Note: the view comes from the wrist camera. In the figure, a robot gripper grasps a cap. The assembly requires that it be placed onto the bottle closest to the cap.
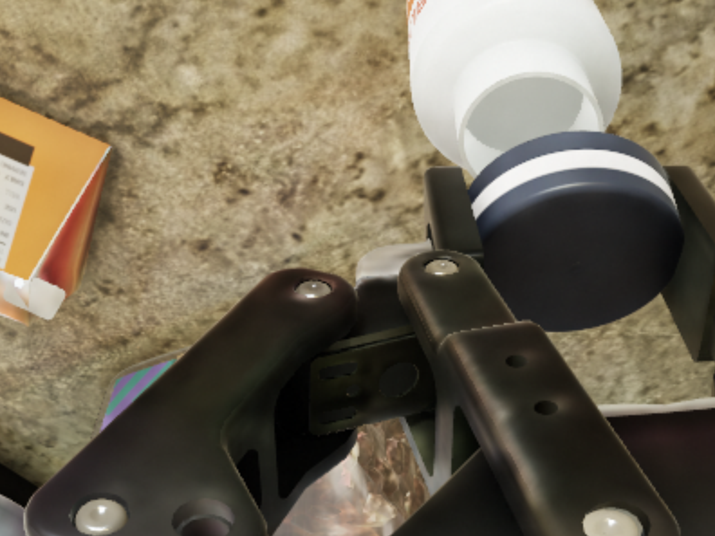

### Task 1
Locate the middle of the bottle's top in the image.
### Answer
(531, 137)
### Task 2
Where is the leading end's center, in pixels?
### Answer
(566, 209)
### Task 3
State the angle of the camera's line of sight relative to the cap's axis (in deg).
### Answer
46.6
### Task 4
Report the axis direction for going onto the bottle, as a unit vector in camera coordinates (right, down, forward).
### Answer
[0.03, -0.46, 0.89]
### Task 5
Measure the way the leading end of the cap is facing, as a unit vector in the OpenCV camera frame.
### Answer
[0.03, -0.60, 0.80]
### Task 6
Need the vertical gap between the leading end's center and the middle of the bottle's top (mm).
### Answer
28.1
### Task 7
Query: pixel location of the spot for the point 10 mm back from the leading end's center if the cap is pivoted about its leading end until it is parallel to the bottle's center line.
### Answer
(575, 242)
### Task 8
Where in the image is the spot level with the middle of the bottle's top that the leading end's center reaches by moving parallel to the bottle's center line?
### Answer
(544, 133)
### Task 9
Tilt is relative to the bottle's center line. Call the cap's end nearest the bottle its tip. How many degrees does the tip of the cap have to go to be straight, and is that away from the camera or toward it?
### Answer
9.4°, away from the camera
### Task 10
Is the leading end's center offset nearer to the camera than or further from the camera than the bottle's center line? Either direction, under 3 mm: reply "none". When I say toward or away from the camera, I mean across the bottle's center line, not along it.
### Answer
none
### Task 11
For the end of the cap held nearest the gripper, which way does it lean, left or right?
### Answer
left
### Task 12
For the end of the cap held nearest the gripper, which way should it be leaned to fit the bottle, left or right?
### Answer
right
